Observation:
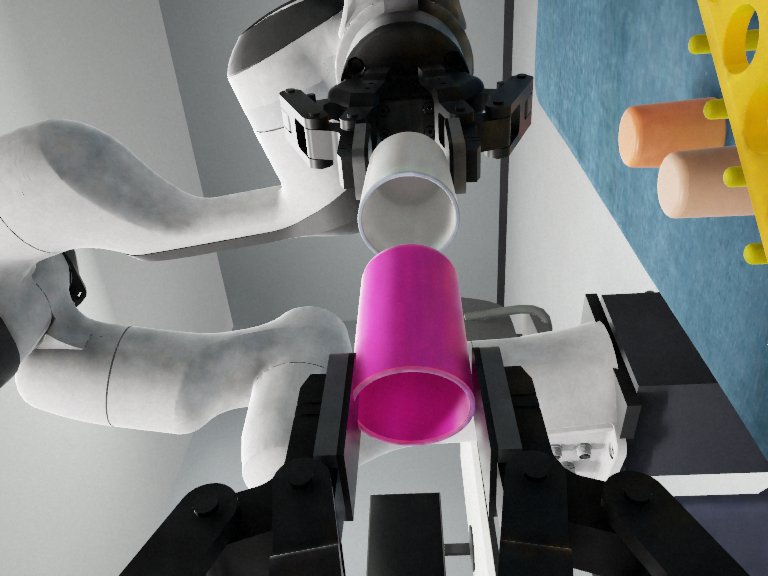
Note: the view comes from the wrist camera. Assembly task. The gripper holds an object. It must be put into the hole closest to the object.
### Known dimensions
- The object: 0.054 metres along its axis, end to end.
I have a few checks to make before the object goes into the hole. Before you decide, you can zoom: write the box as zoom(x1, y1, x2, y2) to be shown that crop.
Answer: zoom(240, 90, 590, 440)
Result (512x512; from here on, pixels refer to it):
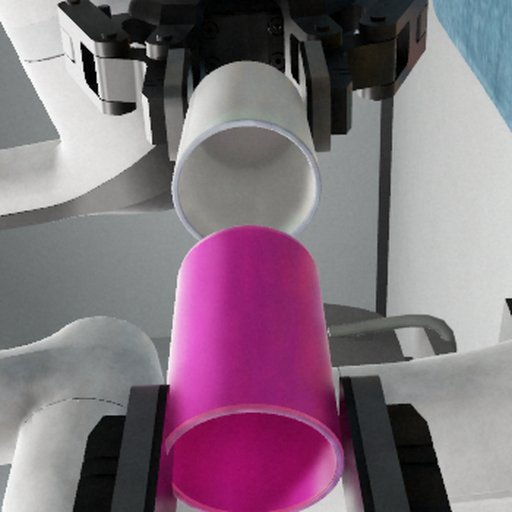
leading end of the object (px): [248, 270]
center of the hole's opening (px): [246, 190]
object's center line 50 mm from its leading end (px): [254, 459]
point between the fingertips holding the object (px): [256, 442]
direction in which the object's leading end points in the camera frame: [0.00, -0.68, 0.73]
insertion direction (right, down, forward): [0.01, -0.52, 0.85]

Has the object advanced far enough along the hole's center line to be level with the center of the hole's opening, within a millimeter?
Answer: no
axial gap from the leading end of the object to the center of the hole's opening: 31 mm
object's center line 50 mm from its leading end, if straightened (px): [254, 419]
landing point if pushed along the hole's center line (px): [245, 204]

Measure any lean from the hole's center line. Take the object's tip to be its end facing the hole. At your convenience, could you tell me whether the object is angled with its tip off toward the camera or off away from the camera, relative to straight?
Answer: Toward

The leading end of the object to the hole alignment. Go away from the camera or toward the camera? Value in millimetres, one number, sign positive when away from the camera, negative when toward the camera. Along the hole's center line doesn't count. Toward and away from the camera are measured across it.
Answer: -4

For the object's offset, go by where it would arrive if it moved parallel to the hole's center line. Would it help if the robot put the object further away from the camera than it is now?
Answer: No
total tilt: 11°
